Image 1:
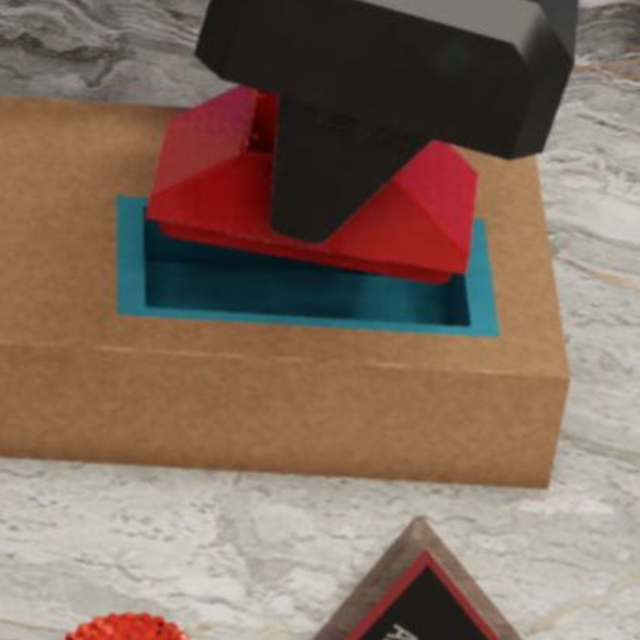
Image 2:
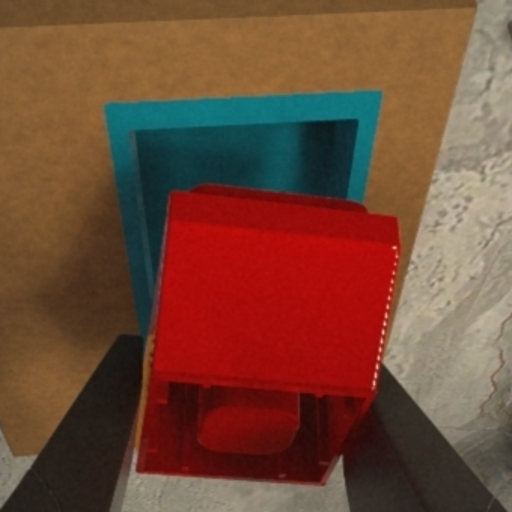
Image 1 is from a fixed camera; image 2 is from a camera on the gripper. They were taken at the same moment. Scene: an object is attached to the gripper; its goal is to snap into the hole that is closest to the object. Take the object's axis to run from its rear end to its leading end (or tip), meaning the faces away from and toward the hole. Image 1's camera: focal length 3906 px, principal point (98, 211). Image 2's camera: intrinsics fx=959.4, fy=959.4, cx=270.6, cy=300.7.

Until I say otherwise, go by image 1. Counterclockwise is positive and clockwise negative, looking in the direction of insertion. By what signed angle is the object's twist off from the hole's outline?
-8.8°
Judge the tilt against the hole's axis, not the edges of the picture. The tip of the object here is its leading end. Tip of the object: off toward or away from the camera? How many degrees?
Toward, 5.5°
